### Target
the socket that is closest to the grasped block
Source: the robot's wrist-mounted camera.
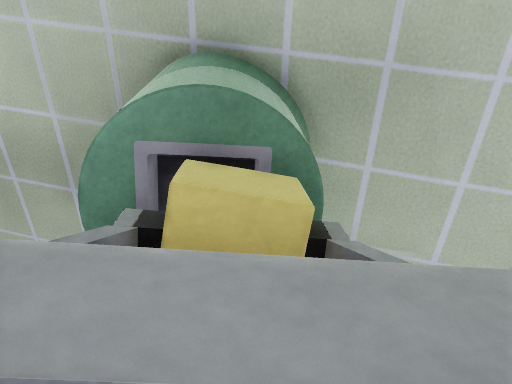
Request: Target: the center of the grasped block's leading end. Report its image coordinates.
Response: (232, 223)
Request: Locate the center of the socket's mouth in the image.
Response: (202, 208)
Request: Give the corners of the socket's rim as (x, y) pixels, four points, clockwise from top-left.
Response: (147, 153), (259, 158), (252, 257), (149, 254)
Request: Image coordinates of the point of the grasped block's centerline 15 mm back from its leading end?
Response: (232, 239)
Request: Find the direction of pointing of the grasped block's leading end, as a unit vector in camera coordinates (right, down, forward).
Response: [-0.06, -0.22, 0.97]
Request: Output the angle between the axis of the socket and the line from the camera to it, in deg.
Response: 24
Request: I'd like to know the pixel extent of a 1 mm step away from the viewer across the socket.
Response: 2.8
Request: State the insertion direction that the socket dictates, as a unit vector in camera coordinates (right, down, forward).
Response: [-0.04, -0.37, 0.93]
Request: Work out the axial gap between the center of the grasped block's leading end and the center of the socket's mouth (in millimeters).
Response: 12.8
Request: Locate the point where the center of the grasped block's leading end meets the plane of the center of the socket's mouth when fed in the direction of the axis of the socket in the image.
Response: (232, 206)
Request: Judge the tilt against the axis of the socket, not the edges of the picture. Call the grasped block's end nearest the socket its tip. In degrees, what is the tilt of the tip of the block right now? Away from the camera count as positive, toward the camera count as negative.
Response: +9°
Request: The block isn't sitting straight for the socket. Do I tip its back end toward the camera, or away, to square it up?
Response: Away
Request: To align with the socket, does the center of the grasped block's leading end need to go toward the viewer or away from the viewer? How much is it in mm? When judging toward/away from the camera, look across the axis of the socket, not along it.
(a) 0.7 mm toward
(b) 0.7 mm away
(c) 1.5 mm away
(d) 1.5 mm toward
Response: c
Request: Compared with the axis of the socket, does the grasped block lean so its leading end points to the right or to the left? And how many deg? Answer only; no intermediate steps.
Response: 0 deg
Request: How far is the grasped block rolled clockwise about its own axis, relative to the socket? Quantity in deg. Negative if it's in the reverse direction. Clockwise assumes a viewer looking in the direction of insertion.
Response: 7
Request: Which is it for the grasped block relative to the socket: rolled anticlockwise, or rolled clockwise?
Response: clockwise
